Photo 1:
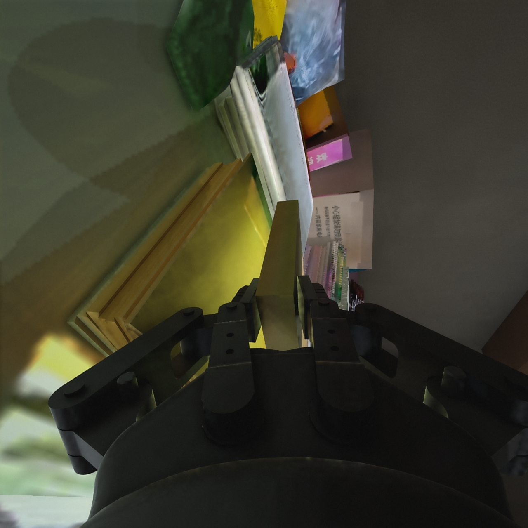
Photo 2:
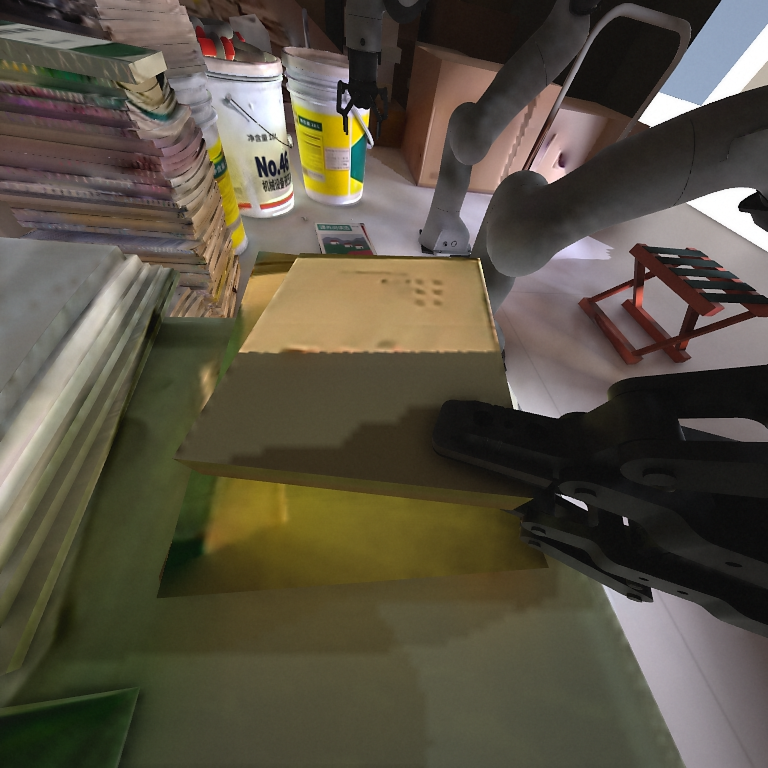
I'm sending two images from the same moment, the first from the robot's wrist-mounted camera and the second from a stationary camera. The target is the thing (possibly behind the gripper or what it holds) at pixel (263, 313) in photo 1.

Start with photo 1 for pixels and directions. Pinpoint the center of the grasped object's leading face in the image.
(281, 315)

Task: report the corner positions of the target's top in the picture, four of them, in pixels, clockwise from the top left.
(252, 144), (298, 310), (272, 449), (130, 325)

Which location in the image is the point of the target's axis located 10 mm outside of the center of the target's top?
(273, 313)

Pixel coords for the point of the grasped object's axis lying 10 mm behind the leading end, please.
(293, 315)

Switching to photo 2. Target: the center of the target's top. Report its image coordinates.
(359, 361)

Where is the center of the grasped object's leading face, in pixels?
(373, 351)

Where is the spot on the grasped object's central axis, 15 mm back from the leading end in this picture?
(372, 332)

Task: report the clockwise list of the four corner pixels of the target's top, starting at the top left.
(258, 251), (443, 266), (548, 565), (133, 617)

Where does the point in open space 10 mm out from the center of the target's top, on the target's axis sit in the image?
(360, 352)

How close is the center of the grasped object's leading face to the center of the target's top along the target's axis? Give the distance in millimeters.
21.6 mm

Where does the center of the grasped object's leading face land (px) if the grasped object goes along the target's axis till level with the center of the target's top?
(370, 372)

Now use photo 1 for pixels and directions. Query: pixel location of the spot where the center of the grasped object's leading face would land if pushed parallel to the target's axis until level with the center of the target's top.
(258, 314)

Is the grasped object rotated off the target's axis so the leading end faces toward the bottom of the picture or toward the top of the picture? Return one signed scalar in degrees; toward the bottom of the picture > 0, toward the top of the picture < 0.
5

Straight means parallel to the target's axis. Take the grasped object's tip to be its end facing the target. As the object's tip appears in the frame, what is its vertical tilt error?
Tip tilted down

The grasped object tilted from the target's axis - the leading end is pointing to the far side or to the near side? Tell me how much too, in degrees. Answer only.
near side, 9 degrees

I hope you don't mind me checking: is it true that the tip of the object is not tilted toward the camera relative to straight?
No

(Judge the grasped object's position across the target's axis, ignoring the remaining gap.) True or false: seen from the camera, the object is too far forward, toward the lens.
True

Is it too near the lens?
Yes

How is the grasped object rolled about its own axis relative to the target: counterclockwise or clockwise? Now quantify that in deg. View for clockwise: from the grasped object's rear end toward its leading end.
clockwise, 11 degrees

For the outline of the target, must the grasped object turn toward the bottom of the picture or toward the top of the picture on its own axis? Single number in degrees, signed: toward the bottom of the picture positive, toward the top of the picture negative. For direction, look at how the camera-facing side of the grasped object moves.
11

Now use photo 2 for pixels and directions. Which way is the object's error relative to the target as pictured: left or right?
Right
